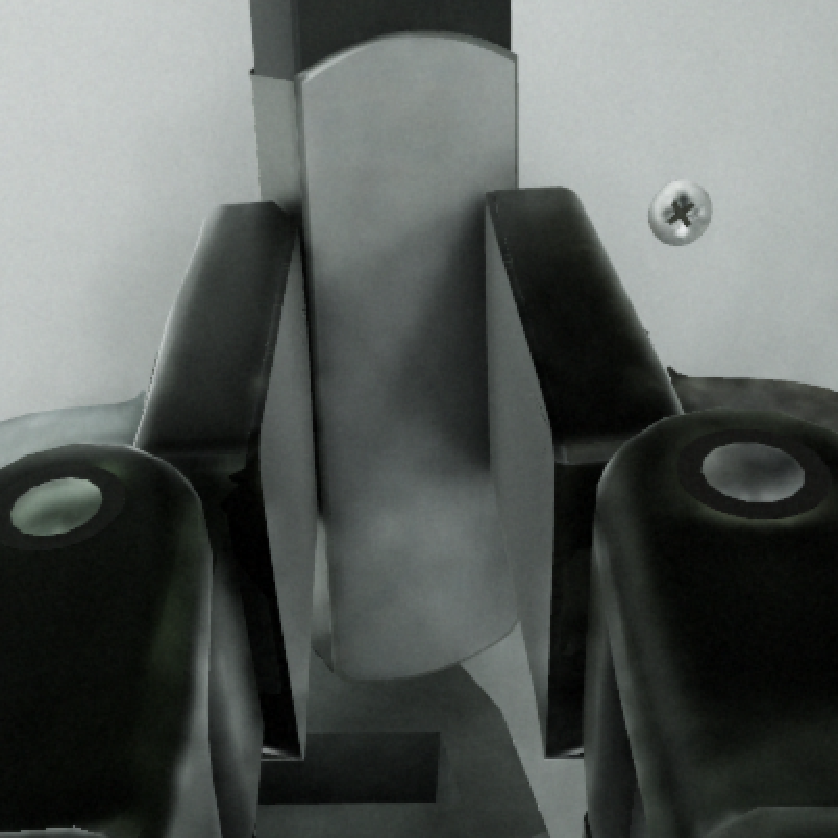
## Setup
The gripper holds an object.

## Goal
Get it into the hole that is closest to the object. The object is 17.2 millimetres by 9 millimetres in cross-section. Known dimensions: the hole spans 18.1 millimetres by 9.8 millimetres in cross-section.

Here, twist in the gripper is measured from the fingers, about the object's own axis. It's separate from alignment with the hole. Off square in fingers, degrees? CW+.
-26°
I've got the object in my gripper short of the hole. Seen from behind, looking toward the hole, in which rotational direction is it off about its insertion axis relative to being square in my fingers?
Counter-clockwise
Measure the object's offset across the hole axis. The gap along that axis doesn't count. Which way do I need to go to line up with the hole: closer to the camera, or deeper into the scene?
Closer to the camera.
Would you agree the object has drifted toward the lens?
No
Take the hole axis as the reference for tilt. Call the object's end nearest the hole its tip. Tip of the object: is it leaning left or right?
Right.
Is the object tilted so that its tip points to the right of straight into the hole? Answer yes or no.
yes
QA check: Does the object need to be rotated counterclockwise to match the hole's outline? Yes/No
No
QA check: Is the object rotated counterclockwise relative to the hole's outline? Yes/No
Yes
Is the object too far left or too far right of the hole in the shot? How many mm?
Right, 5.3 mm
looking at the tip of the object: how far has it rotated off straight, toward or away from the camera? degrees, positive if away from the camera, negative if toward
+4°
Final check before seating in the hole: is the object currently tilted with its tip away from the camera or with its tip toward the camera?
It is tilted with its tip 4° away from the camera.
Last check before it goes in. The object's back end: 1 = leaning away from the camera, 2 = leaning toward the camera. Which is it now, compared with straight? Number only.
2
